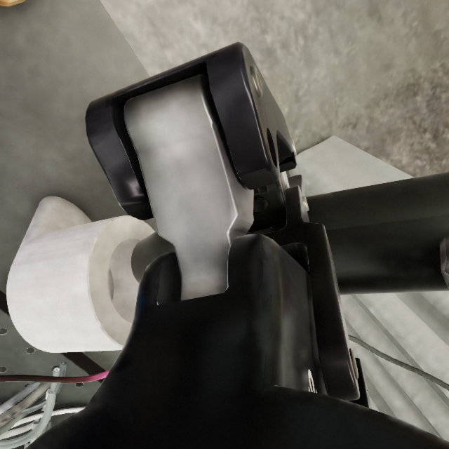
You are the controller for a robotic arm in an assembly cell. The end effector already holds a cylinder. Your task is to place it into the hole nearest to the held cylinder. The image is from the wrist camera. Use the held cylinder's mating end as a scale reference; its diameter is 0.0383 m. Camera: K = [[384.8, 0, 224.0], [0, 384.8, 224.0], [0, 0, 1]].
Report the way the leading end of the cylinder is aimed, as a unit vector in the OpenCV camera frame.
[-0.86, 0.13, 0.50]
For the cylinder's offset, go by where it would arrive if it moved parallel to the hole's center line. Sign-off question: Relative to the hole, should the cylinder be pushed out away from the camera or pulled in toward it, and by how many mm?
In toward the camera, 7 mm
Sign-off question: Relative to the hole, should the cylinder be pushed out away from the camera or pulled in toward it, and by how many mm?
In toward the camera, 7 mm
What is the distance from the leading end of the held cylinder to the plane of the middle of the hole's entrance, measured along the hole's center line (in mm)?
2
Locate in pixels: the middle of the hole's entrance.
[137, 280]
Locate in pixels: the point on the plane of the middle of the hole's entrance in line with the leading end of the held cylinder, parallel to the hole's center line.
[144, 263]
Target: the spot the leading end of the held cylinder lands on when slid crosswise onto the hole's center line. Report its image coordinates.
[139, 279]
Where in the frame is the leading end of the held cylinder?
[146, 263]
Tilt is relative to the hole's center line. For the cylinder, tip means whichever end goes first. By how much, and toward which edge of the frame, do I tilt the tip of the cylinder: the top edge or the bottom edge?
2° toward the bottom edge
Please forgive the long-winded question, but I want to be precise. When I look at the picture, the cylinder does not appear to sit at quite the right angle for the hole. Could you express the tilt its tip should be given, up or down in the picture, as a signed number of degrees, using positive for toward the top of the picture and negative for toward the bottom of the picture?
-2°
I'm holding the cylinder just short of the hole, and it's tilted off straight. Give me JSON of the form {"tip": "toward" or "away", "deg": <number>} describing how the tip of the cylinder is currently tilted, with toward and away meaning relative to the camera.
{"tip": "away", "deg": 6}
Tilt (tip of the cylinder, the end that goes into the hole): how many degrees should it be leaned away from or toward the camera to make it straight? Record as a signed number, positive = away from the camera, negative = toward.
-6°
